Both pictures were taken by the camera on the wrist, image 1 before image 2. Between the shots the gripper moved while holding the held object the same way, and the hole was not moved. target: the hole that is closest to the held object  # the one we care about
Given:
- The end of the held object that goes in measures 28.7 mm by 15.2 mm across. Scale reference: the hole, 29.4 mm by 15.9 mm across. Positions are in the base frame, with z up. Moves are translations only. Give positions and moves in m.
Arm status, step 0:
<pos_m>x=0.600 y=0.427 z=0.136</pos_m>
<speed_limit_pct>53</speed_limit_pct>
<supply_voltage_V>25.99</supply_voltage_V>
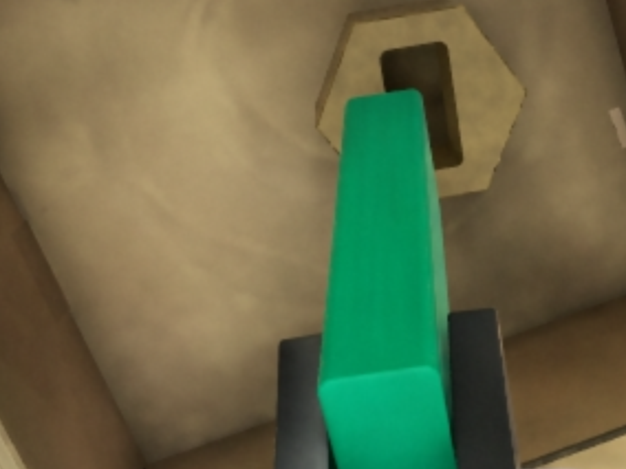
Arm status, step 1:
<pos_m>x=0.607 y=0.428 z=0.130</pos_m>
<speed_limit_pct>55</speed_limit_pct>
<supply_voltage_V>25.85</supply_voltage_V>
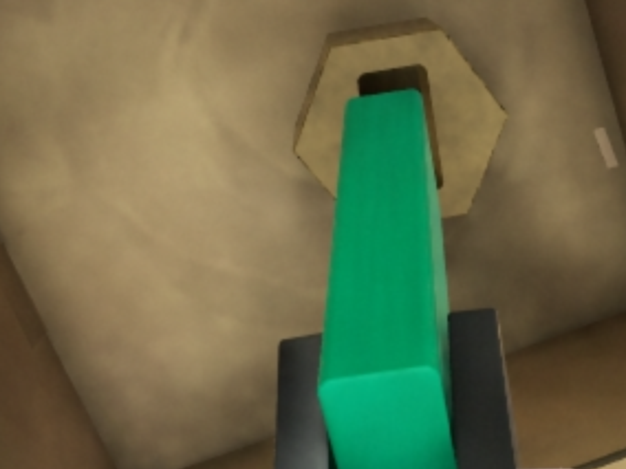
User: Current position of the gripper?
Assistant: x=0.607 y=0.428 z=0.130
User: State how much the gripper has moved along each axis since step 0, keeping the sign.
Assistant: x=0.007 y=0.001 z=-0.006
